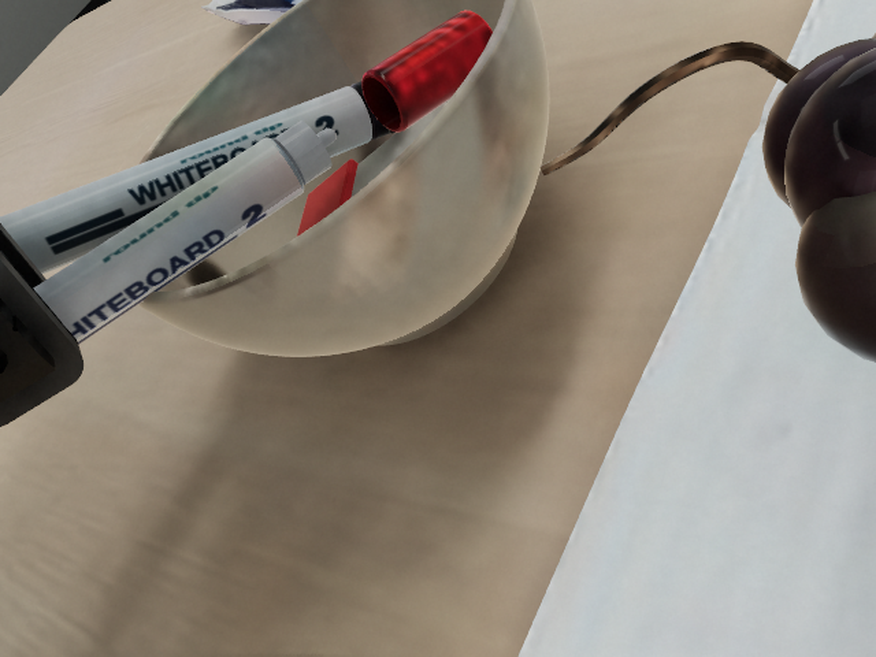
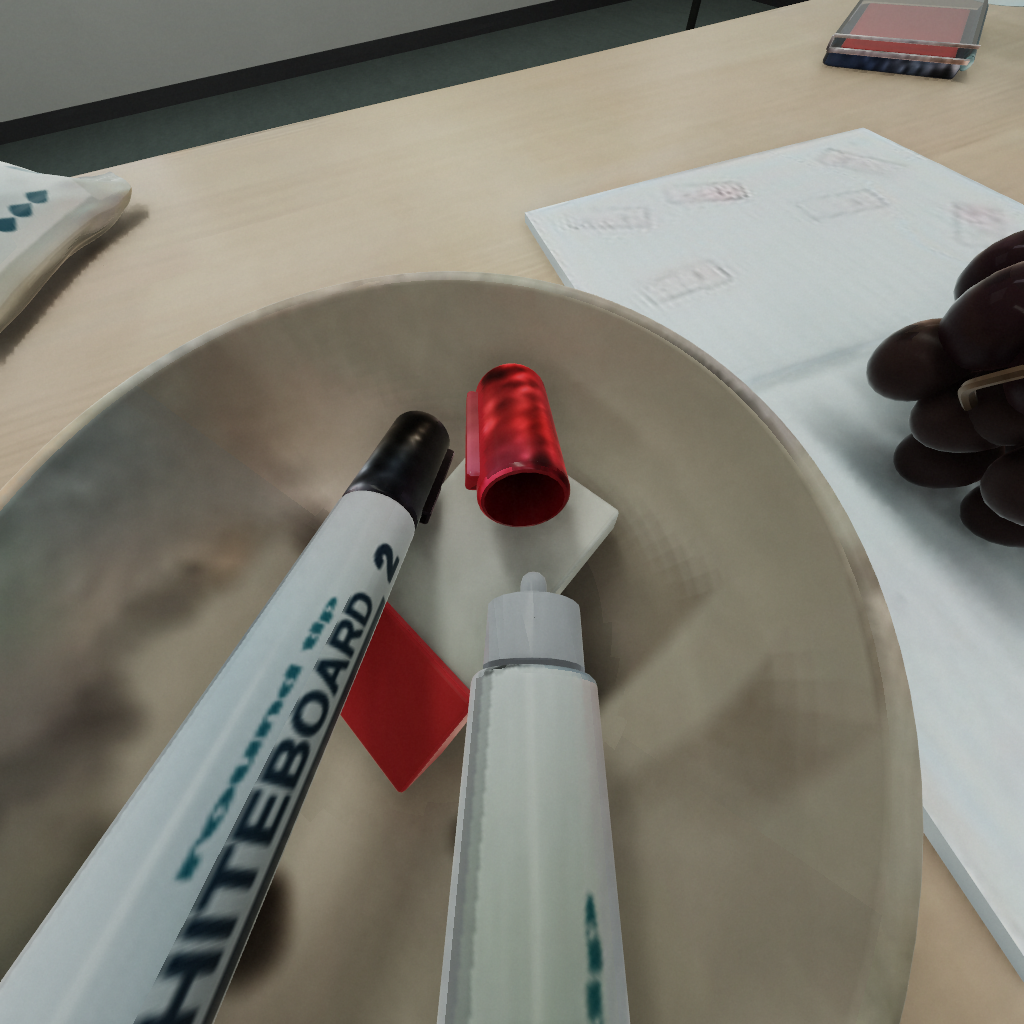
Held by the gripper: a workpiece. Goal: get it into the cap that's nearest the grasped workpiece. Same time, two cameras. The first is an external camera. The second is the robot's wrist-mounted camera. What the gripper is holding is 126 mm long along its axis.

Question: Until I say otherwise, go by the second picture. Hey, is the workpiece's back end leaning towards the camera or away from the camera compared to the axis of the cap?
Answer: away

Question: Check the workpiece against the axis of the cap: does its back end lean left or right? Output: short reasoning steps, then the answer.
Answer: Leading end at [533, 572]
30 mm back along its center line: [532, 911]
If it were straight, that would be at [578, 916]
The difference has a component of 46.2 px left
At about 12.68 px/mm, that's 46.2 / 12.68 = 3.6 mm
Its back end leans asin(3.6 / 30) = 7° that way, so its leading end points right
Answer: left
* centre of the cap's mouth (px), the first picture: [381, 104]
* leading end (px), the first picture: [334, 131]
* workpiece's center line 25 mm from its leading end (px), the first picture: [238, 196]
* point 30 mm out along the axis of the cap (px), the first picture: [273, 176]
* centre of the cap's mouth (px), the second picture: [524, 501]
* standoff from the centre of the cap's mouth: 13.1 mm
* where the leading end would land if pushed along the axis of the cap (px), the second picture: [523, 499]
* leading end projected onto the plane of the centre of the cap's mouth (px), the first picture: [380, 101]

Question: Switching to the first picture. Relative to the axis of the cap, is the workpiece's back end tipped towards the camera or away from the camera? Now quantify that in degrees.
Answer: 7 degrees away
